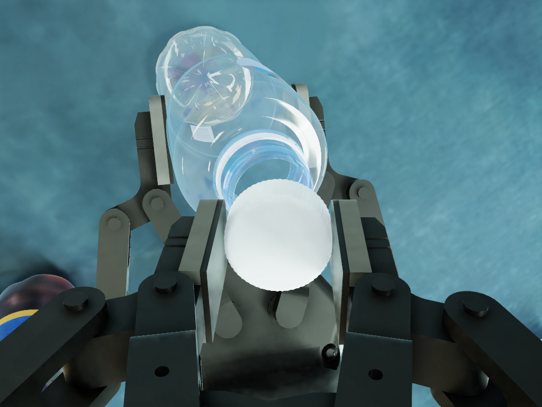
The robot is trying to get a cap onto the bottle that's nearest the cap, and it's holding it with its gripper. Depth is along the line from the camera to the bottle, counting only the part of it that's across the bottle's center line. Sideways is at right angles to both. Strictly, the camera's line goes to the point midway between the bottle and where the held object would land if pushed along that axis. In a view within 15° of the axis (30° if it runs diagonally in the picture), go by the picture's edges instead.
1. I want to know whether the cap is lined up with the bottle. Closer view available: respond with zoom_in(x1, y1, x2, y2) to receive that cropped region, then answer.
zoom_in(170, 100, 350, 280)
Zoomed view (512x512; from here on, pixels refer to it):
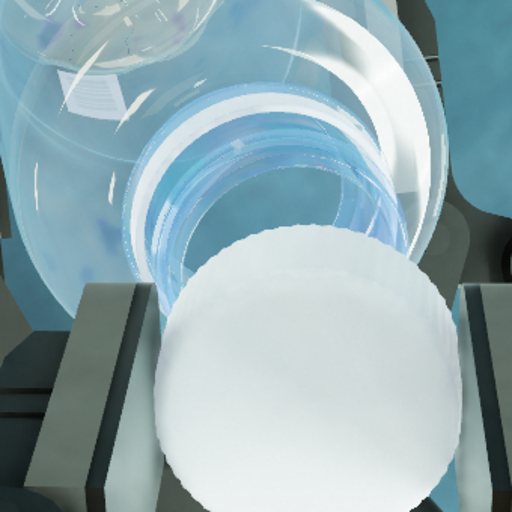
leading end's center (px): [310, 362]
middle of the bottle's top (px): [290, 271]
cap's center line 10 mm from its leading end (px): [307, 407]
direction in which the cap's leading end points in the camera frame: [0.04, -0.41, 0.91]
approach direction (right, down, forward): [-0.22, -0.40, 0.89]
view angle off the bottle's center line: 27°
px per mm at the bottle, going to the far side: 8.1
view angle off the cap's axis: 27°
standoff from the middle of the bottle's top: 12 mm
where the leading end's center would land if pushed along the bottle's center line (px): [286, 317]
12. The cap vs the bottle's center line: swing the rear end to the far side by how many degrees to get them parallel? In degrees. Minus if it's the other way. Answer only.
7
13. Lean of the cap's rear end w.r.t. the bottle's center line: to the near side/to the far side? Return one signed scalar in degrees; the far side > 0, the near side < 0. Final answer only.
-7
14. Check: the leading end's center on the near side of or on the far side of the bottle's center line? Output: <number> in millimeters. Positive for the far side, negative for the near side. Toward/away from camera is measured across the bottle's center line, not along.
5
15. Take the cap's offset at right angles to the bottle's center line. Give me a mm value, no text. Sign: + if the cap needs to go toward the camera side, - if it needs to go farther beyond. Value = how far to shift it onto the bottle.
5
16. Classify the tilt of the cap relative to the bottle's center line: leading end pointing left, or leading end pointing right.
right
